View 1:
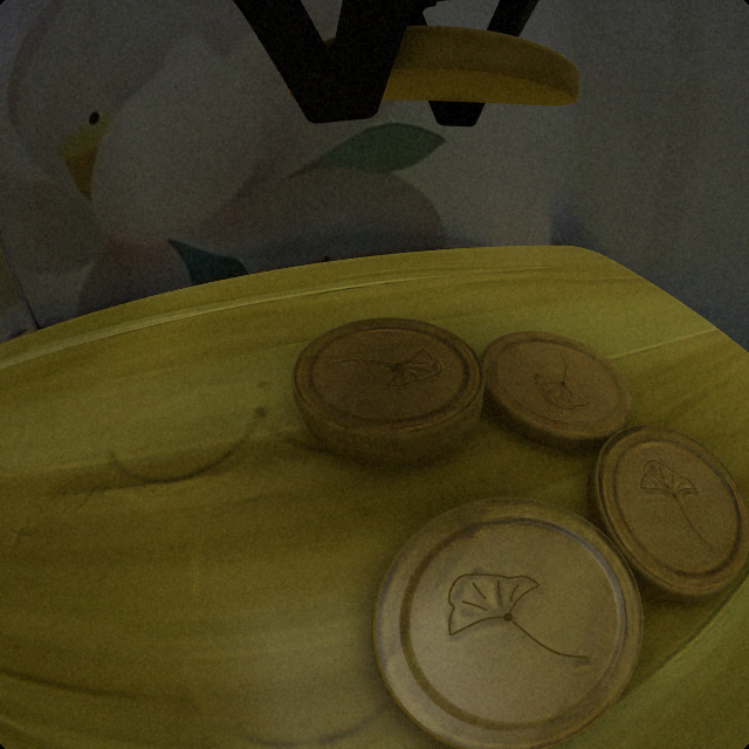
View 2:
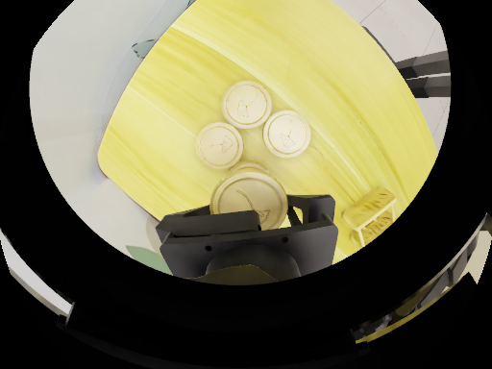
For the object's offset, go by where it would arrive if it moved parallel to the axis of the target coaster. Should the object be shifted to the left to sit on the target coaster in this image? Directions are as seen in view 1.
Yes

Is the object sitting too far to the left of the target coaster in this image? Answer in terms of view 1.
No

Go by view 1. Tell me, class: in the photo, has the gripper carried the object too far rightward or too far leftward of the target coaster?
It has carried it too far rightward.

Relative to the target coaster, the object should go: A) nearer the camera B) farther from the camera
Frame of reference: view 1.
B

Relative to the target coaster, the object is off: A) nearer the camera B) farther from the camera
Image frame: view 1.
A
